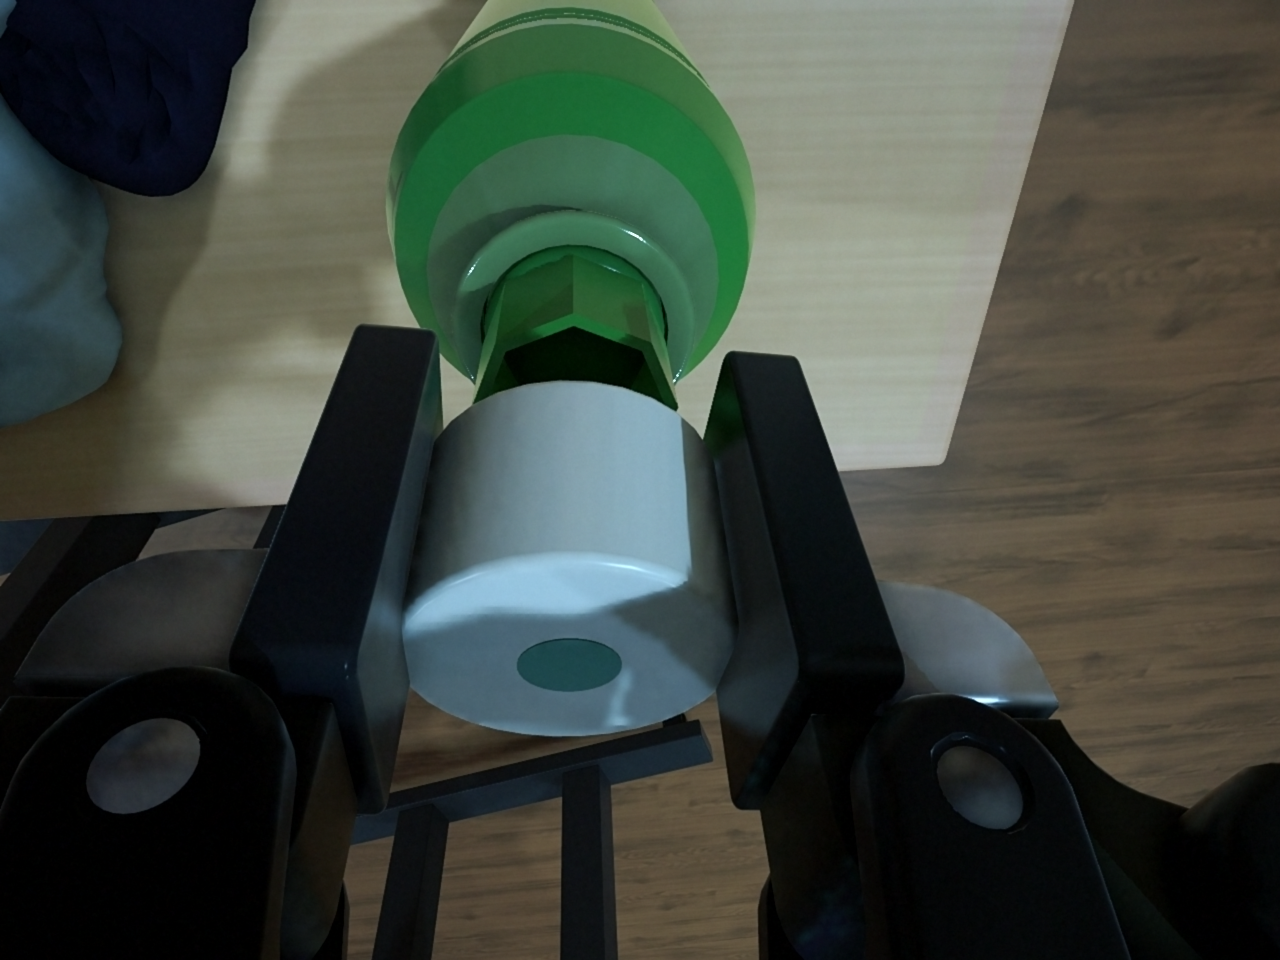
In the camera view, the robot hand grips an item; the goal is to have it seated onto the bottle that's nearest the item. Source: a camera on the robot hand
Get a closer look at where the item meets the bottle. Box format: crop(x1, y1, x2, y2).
crop(250, 210, 780, 740)
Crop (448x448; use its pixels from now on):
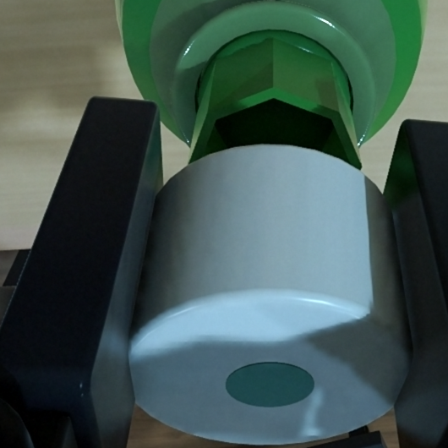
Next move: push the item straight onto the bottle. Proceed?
No. Swing the item's rear end 9.3° closer to the camera, pivoting on its leading end. Then slide it straight on.
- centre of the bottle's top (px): (275, 167)
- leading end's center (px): (272, 234)
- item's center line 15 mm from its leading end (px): (270, 338)
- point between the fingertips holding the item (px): (276, 176)
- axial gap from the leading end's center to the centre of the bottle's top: 15.2 mm
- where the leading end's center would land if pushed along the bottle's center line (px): (272, 167)
